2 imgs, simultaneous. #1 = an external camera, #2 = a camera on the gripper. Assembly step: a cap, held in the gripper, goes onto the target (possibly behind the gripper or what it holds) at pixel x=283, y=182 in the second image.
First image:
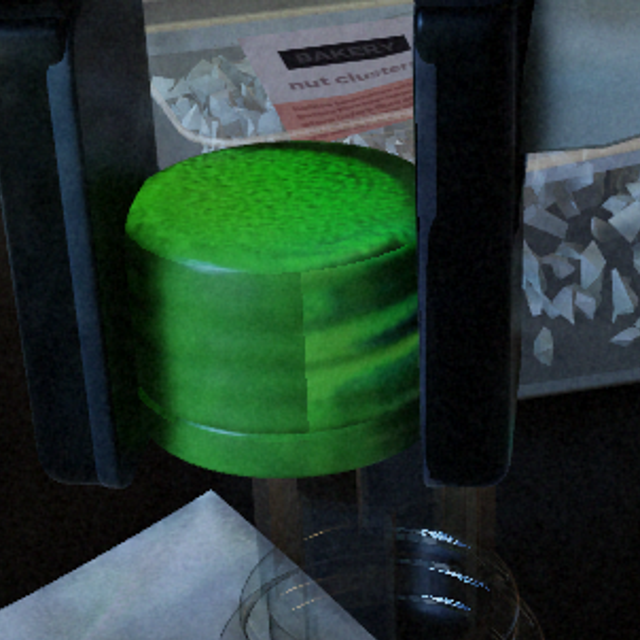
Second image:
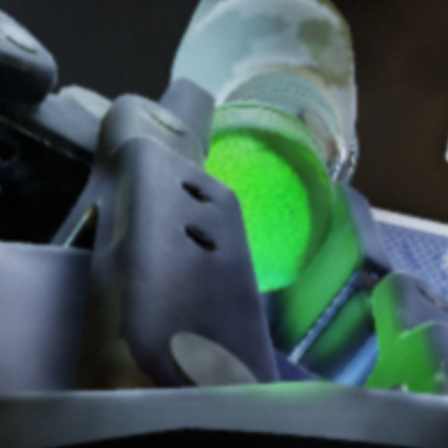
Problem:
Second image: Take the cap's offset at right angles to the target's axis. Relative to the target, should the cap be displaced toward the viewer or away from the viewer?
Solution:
Away from the viewer
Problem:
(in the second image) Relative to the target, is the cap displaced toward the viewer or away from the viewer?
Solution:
Toward the viewer
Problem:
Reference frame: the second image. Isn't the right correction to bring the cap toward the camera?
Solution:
No
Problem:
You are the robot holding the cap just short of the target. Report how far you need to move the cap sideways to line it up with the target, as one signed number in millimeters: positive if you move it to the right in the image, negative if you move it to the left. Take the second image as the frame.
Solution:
+5.9 mm
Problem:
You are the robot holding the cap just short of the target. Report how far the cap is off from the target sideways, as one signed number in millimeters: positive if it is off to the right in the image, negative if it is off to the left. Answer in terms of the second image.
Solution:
-5.9 mm
